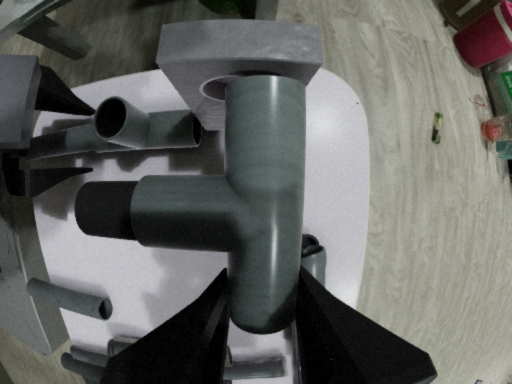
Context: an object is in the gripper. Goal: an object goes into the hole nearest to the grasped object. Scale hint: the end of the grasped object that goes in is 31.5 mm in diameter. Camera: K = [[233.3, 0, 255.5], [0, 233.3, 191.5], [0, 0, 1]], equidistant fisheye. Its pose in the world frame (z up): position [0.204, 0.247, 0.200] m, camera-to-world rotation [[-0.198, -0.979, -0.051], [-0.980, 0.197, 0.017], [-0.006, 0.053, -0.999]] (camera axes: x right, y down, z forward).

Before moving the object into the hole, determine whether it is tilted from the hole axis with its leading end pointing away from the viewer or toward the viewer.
Toward
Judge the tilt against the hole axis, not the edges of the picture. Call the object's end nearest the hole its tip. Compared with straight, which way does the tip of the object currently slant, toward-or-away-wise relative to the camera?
Toward the camera
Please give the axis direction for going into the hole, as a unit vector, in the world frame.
[0.98, -0.21, 0.00]
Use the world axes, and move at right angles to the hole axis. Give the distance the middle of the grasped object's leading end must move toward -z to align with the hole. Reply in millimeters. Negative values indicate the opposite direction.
17.6
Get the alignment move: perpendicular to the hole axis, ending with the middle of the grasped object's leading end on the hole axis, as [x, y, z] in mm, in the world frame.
[2.7, 12.7, -17.6]
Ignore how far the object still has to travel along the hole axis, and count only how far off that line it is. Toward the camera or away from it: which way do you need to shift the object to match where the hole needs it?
Away
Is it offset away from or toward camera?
Toward
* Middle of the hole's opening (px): (236, 90)
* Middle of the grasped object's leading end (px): (265, 87)
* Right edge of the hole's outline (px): (271, 91)
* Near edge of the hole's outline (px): (235, 76)
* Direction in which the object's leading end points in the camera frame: [0.01, -0.99, -0.17]
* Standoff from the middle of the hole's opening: 5.5 mm
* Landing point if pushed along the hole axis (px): (265, 75)
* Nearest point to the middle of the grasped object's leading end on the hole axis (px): (236, 101)
